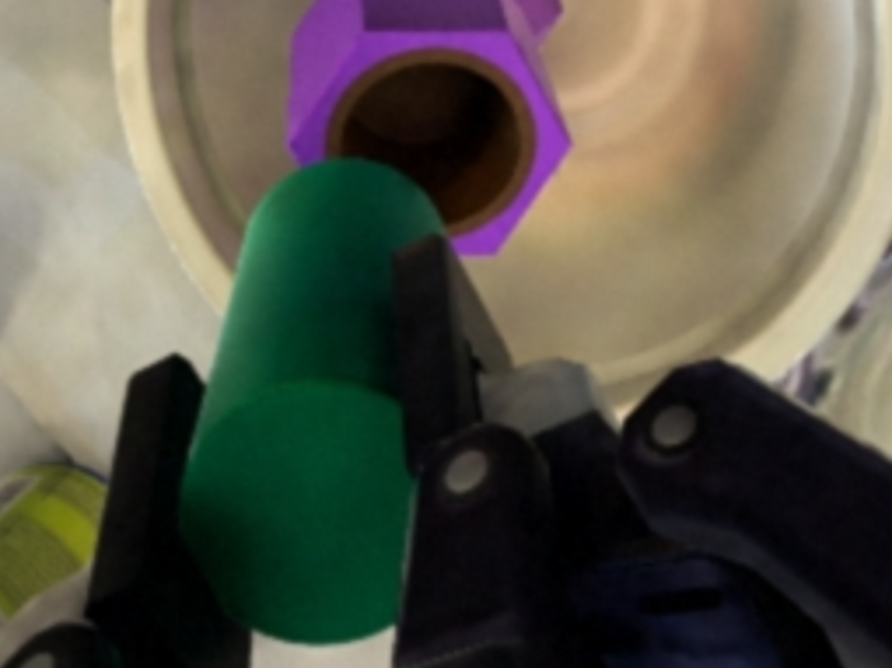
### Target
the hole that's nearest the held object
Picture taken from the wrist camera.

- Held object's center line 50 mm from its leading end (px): [327, 462]
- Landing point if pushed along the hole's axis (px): [343, 150]
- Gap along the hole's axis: 30.6 mm
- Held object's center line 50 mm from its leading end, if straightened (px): [352, 510]

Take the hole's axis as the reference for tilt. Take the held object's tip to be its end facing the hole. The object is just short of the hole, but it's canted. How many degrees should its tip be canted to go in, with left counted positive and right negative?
+2°

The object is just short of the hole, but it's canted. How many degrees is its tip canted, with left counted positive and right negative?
-2°

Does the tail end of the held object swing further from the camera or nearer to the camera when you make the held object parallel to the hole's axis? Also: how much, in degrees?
Further, 7 deg

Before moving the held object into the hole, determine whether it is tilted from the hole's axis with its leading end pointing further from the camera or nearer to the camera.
Further
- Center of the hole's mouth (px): [431, 146]
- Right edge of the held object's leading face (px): [447, 244]
